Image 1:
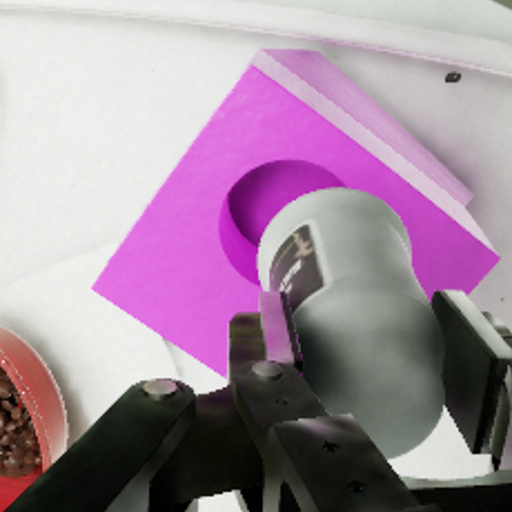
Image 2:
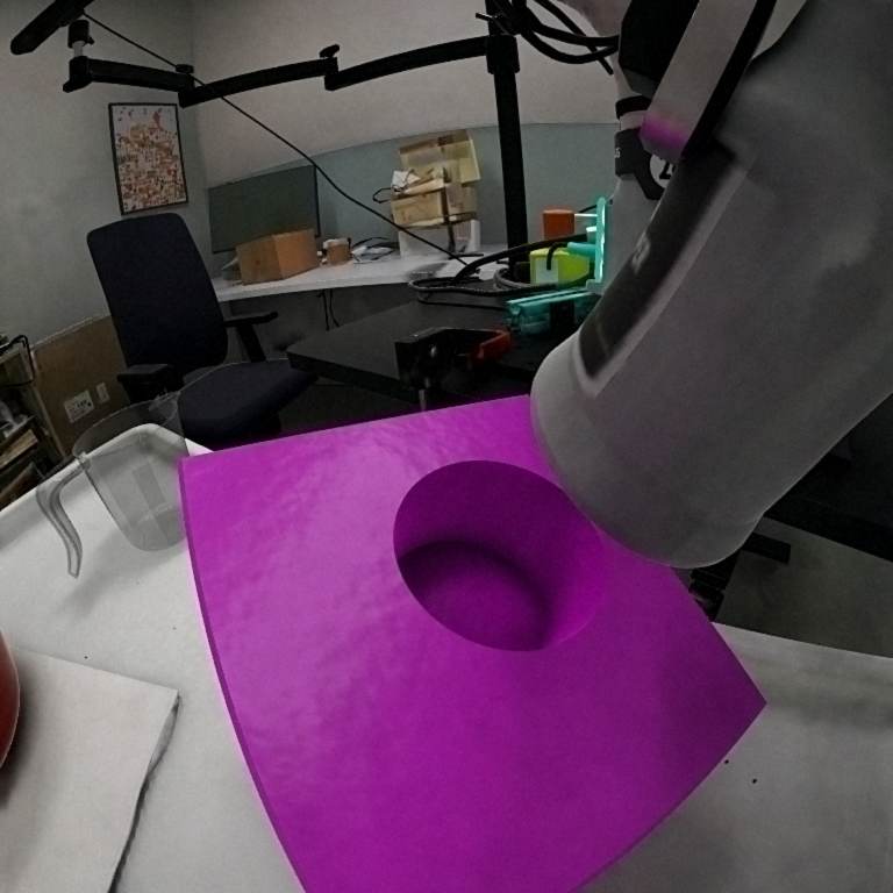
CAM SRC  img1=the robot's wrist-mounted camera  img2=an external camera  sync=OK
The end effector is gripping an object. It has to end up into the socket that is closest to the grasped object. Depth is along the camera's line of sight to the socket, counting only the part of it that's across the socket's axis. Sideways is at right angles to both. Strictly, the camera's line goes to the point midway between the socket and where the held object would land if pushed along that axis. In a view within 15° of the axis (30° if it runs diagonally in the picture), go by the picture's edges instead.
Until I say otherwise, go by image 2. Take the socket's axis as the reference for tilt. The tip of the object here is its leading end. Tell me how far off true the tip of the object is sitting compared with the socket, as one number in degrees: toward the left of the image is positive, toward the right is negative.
6°
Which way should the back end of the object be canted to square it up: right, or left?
It should be canted left.
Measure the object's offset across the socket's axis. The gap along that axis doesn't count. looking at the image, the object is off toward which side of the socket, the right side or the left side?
the right side
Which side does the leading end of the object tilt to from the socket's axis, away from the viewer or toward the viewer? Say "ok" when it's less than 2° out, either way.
Away
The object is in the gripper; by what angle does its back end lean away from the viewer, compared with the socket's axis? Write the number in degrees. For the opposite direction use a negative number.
-5
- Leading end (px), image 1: (334, 257)
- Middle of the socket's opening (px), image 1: (289, 228)
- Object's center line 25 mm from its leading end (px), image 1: (347, 303)
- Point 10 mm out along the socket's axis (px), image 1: (289, 238)
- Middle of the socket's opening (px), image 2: (506, 544)
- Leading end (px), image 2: (649, 445)
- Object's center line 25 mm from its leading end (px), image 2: (745, 333)
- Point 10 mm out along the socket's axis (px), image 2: (523, 515)
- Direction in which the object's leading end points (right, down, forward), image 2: [-0.25, 0.58, 0.77]
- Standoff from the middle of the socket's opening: 34.7 mm
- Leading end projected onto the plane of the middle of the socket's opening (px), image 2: (565, 559)
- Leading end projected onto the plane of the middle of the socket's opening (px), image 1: (328, 219)
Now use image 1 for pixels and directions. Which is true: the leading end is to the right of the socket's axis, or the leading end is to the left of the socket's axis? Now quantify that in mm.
Right, 13.1 mm
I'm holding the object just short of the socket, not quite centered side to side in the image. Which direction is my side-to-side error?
Rightward.
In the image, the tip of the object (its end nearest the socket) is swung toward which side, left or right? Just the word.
left
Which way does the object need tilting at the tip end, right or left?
Right
